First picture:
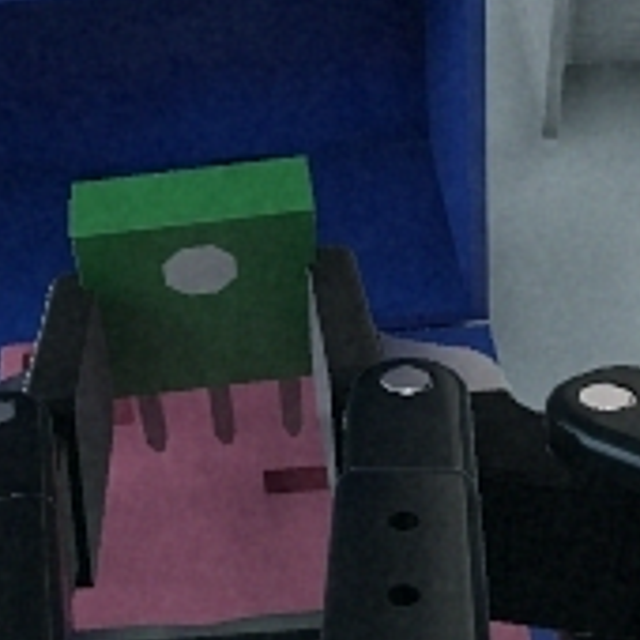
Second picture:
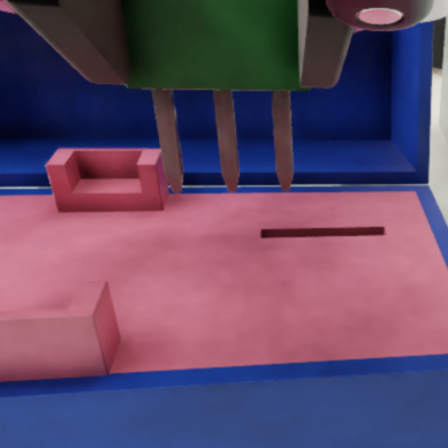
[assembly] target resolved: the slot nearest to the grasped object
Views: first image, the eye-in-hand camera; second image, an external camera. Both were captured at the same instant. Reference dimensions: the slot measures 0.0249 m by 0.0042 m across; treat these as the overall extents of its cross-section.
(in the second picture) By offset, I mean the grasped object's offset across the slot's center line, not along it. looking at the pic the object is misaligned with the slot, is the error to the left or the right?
to the left
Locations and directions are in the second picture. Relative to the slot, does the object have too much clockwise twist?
No.
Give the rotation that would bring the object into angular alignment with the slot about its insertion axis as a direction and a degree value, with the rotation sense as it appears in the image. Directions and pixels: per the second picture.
clockwise 3 deg
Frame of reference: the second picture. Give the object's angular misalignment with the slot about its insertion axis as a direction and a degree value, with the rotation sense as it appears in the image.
anticlockwise 3 deg
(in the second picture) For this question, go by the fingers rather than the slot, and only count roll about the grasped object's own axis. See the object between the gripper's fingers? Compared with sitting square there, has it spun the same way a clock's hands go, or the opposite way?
It has spun the opposite way to a clock's hands, by 2°.
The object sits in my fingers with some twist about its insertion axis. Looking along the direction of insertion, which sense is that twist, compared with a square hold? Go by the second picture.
Counterclockwise
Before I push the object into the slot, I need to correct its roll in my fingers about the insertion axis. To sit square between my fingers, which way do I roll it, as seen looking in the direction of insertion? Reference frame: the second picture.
Clockwise
